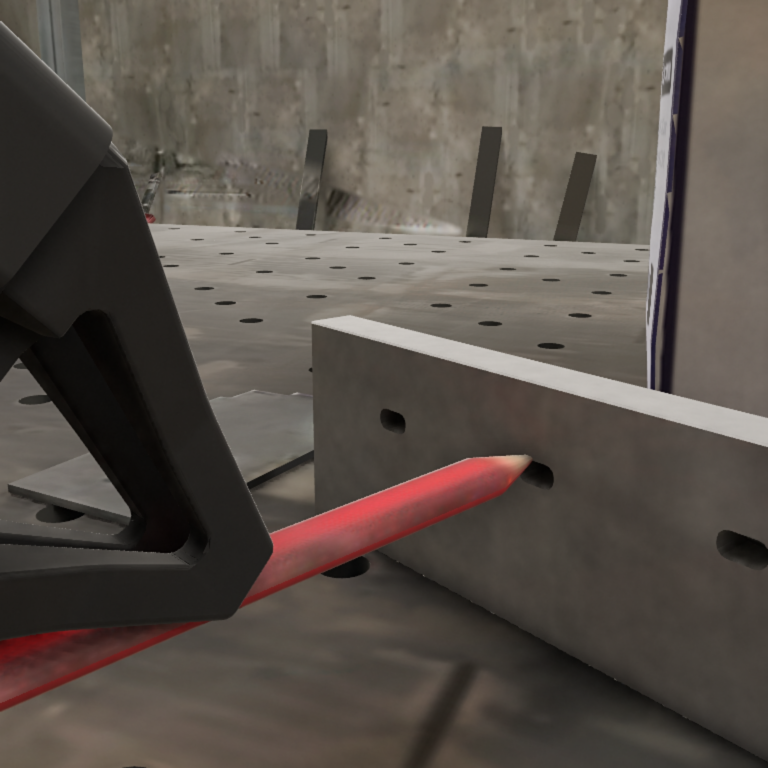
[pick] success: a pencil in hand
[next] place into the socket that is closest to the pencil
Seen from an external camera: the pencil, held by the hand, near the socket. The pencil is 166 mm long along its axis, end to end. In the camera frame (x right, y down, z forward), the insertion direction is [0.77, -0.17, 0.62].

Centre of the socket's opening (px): [535, 474]
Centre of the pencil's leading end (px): [528, 458]
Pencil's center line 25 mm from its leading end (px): [451, 489]
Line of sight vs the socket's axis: 44°
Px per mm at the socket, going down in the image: 4.3
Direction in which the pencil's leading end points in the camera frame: [0.75, -0.21, 0.63]
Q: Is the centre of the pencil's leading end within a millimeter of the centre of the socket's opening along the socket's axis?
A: No
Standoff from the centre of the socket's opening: 3.0 mm
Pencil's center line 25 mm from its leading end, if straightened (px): [449, 484]
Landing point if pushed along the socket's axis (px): [536, 455]
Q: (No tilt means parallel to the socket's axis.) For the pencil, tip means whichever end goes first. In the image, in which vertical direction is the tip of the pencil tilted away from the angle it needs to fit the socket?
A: Up
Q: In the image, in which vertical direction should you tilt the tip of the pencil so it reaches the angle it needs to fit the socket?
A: Down
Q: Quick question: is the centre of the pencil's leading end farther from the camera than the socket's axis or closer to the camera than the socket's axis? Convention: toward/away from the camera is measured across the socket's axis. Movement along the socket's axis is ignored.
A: Closer
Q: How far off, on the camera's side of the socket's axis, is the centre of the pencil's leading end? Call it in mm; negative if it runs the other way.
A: 2.3
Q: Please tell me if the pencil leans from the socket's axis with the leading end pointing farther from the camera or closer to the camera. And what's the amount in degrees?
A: 0°
